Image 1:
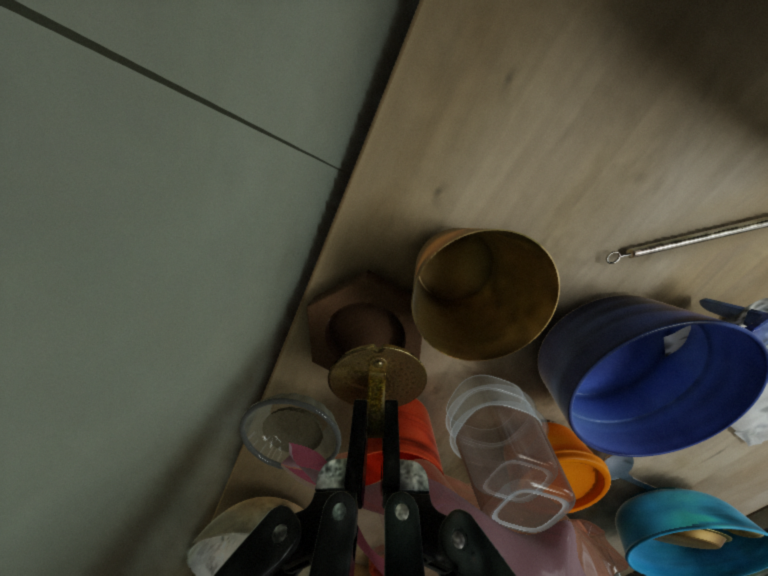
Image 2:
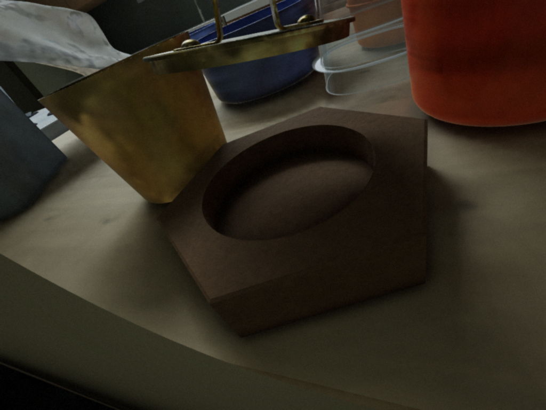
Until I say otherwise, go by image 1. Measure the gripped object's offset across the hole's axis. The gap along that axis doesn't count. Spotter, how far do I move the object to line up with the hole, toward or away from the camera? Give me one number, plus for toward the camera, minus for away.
+2 mm

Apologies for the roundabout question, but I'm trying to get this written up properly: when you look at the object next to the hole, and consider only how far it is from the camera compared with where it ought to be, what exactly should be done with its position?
Move it closer to the camera

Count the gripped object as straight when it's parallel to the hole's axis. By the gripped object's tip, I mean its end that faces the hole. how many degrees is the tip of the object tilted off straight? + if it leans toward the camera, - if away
+10°

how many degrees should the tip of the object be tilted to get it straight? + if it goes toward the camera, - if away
-10°

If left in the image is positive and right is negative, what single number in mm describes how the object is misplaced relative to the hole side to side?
-12 mm

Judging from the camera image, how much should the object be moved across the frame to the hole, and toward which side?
12 mm toward the left

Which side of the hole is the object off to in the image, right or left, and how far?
Right, 12 mm

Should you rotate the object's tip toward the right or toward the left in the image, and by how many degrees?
Toward the right, 6°

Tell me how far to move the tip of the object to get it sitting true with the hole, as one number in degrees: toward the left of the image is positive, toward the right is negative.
-6°

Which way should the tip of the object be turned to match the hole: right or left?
Right
